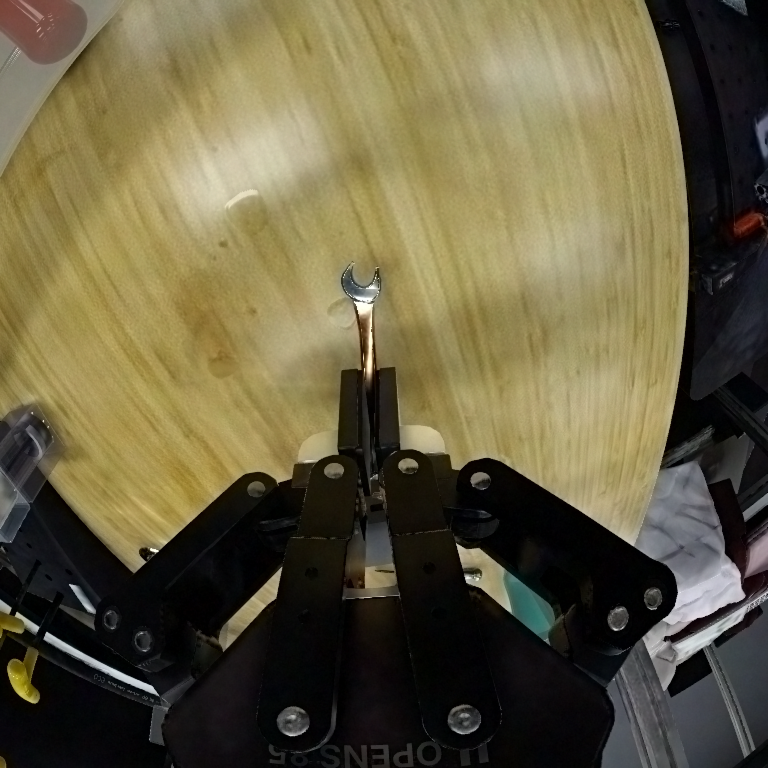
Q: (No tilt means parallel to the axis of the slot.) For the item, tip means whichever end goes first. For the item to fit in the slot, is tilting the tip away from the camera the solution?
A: Yes
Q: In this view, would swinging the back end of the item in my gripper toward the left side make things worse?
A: No
